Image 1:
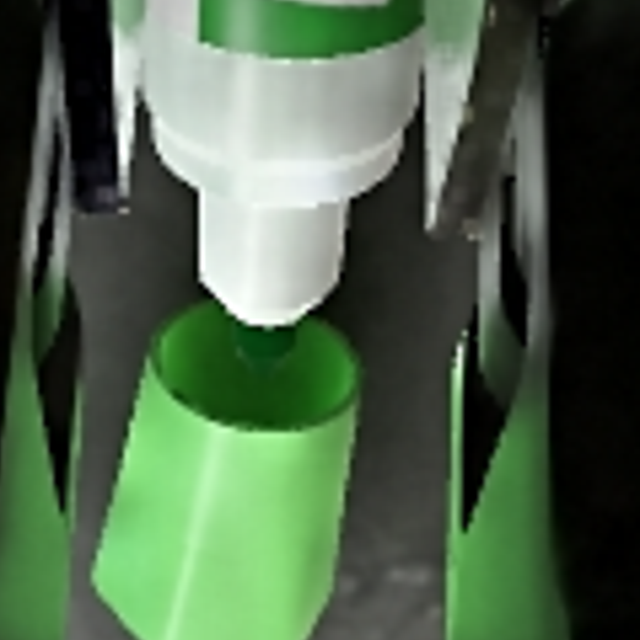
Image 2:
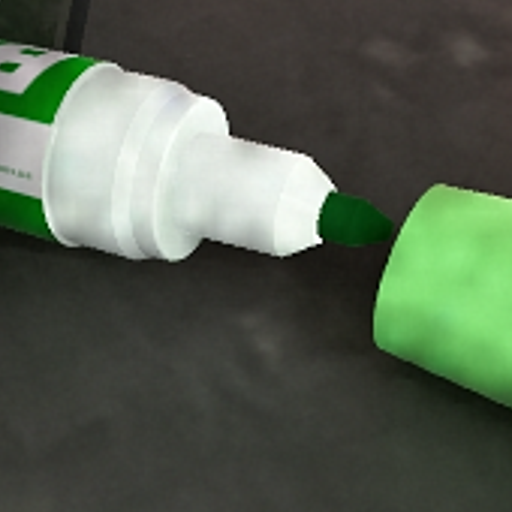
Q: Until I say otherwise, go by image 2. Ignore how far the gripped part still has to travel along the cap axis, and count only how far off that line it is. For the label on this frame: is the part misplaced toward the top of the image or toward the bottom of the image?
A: Top
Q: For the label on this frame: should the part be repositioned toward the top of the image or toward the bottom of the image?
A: Bottom
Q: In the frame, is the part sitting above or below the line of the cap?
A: Above
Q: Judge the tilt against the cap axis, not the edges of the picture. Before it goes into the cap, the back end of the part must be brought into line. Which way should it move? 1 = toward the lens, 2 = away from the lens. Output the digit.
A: 2
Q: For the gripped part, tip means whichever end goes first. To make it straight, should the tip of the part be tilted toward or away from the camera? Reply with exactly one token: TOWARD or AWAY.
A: TOWARD
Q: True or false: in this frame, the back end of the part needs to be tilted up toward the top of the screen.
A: True
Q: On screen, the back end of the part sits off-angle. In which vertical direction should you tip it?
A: Up
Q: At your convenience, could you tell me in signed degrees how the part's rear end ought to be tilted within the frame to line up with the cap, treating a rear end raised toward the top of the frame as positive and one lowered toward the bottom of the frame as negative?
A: +4°
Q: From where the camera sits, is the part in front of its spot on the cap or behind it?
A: in front
